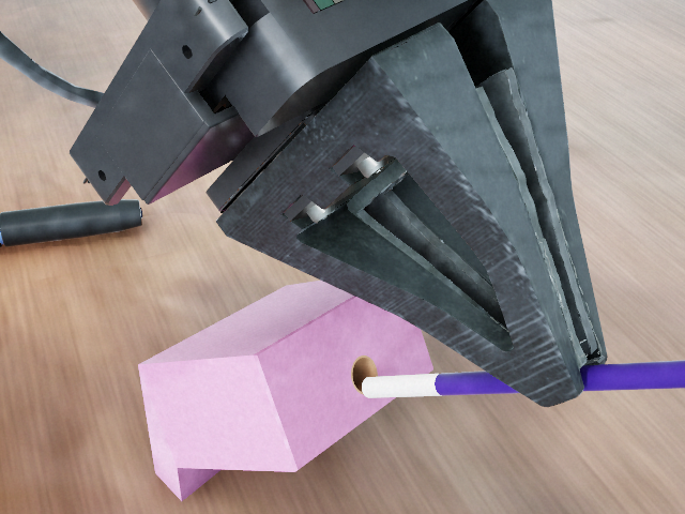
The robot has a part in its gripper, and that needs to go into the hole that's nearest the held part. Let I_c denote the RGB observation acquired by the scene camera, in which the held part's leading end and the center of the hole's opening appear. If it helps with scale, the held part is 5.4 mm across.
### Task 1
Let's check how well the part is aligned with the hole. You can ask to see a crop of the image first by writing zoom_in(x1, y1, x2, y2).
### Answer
zoom_in(320, 310, 460, 450)
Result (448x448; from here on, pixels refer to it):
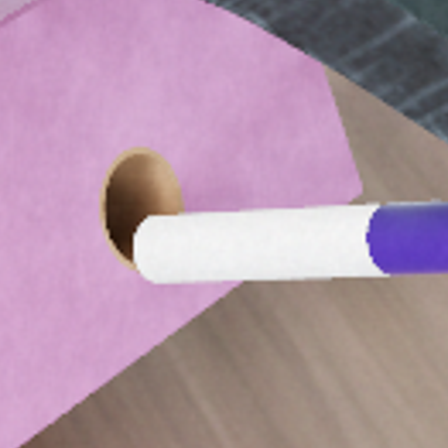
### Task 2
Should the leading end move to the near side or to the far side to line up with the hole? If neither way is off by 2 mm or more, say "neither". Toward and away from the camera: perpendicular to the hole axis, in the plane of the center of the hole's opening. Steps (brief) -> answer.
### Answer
Leading end at (158, 249), hole at (142, 209)
Gap along the axis ≈ 1.0 mm
Pushed straight in, it lands at (149, 249)
Its miss has a component of 5.0 px to the far side
Scale that way ≈ 8.32 px/mm
Offset = 5.0 / 8.32 = 0.6 mm
Answer: neither
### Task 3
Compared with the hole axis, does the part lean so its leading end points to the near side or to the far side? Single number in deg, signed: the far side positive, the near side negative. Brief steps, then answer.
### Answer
If it were straight, the part would be seen about 48° from end-on
It's seen about 42° from end-on
Its back end leans 48 - 42 = 6° to the near side, so its leading end points to the far side
Answer: +6
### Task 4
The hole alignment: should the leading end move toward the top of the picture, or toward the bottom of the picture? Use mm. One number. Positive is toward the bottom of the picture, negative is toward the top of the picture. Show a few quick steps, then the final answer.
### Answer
Leading end at (158, 249), hole at (142, 209)
Gap along the axis ≈ 1.0 mm
Pushed straight in, it lands at (149, 249)
Its miss has a component of 40.6 px toward the bottom of the picture
Scale that way ≈ 12.37 px/mm
Offset = 40.6 / 12.37 = 3.3 mm
Answer: -3.3
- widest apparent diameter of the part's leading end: 67 px
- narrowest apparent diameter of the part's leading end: 49 px
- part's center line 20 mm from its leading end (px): (334, 241)
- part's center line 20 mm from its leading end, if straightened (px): (349, 240)
